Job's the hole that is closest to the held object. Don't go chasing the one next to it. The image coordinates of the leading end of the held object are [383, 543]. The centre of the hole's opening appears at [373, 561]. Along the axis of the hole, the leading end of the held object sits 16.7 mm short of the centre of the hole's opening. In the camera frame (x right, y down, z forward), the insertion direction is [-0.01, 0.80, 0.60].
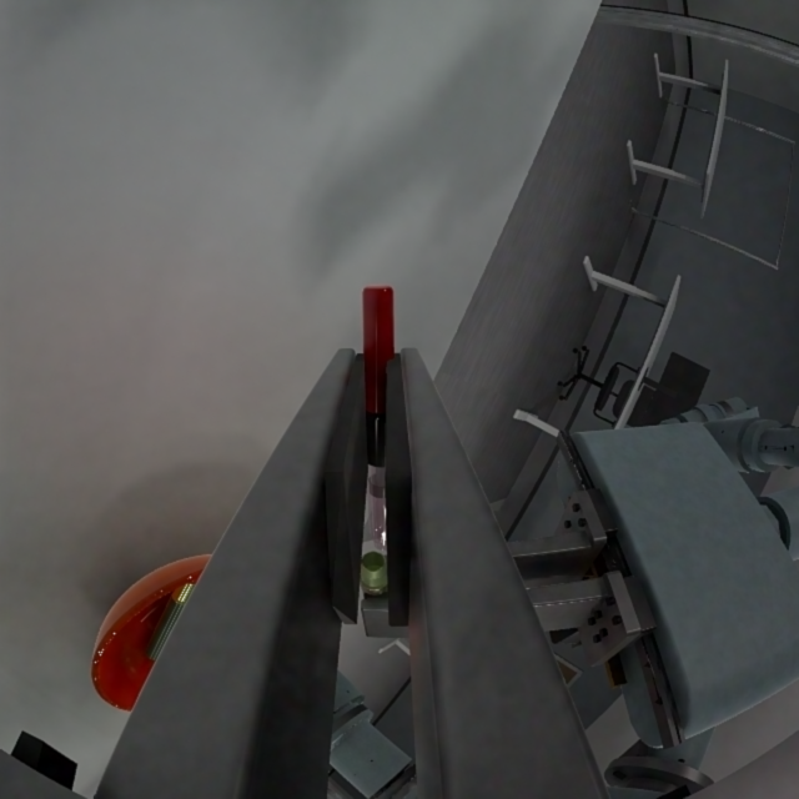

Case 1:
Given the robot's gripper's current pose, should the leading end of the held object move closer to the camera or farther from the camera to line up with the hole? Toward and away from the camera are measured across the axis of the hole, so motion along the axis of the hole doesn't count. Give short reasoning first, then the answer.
Leading end at [383, 543], hole at [373, 561]
Gap along the axis ≈ 16.7 mm
Pushed straight in, it lands at [384, 571]
Its miss has a component of 10.5 px closer to the camera
Scale that way ≈ 2.65 px/mm
Offset = 10.5 / 2.65 = 4.0 mm
=> Farther
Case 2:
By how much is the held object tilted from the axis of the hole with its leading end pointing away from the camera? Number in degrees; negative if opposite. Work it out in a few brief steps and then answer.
Leading end at [383, 543]
50 mm back along its center line: [379, 381]
If it were straight, that would be at [379, 405]
The difference has a component of 28.4 px farther from the camera
At about 2.81 px/mm, that's 28.4 / 2.81 = 10.1 mm
Its tail end leans asin(10.1 / 50) = 12° that way, so its leading end points closer to the camera
=> -12
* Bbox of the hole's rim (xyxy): [362, 551, 384, 570]
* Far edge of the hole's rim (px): [372, 551]
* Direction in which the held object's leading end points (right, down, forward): [0.00, 0.90, 0.43]
